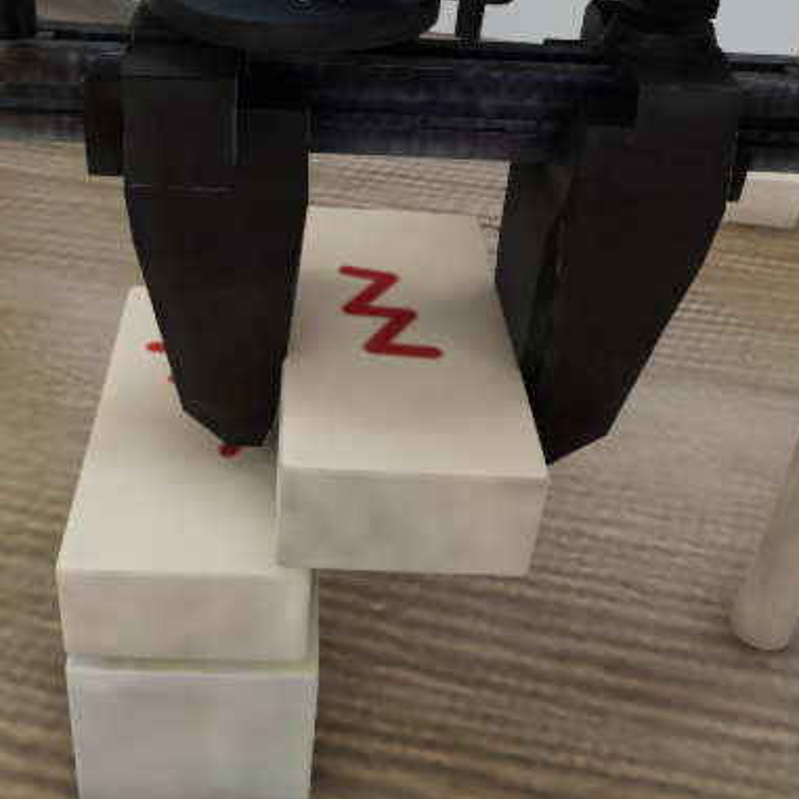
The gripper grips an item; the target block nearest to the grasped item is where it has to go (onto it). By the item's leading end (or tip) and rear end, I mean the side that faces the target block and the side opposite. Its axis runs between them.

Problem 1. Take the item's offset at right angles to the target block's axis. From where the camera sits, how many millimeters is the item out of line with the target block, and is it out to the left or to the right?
24.4 mm, to the right
